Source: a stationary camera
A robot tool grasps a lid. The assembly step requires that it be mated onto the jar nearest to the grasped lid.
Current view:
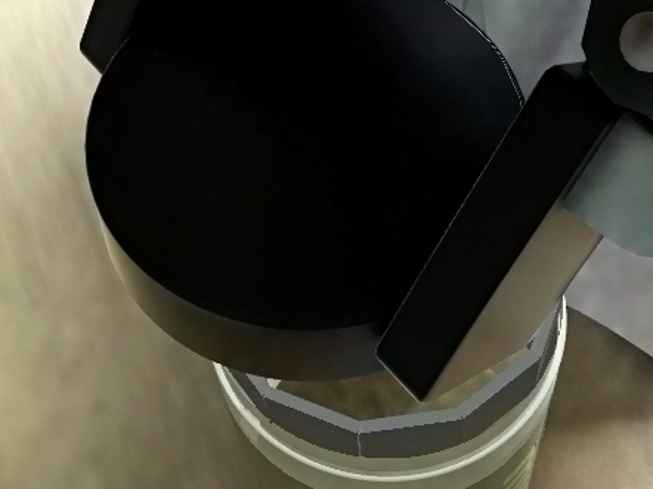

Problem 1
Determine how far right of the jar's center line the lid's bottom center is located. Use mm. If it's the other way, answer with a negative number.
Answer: -8
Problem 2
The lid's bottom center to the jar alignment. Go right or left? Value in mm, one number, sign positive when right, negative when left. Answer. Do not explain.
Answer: +8
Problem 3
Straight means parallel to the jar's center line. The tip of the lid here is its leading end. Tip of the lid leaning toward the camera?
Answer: No
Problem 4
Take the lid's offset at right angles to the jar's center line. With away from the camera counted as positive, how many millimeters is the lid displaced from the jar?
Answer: 7 mm
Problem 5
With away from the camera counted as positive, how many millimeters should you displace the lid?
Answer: -7 mm
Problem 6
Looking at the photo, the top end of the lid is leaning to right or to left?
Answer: right
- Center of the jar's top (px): [381, 255]
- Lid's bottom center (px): [309, 183]
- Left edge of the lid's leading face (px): [100, 198]
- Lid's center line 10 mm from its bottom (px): [307, 137]
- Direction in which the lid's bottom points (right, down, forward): [0.01, 0.59, 0.81]
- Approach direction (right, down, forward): [0.07, 0.61, 0.79]
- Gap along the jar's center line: 6 mm
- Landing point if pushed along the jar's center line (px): [313, 211]
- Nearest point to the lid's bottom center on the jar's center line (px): [379, 228]
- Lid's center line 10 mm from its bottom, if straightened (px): [302, 135]
